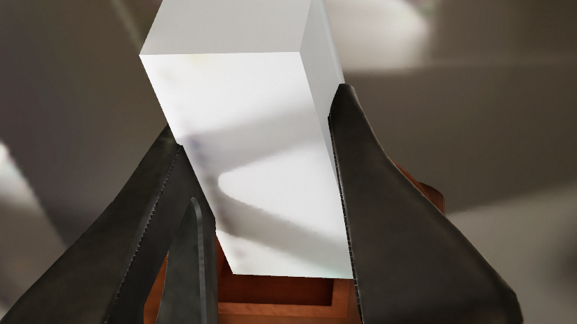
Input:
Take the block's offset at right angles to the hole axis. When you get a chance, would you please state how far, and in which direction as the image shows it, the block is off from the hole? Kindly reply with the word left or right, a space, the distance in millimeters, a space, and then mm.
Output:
right 9.4 mm
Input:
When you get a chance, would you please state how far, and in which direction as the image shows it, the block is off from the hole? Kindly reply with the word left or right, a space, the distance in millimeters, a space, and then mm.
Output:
right 9.4 mm
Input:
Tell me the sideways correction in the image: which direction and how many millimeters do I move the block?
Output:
Left, 9.4 mm
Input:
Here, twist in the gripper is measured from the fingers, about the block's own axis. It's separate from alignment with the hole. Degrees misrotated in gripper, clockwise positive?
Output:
+12°
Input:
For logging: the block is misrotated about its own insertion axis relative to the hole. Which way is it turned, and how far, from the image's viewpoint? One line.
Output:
clockwise 2 degrees
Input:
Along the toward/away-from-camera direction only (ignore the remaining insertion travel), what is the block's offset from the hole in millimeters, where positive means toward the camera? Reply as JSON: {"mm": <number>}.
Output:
{"mm": -3.1}
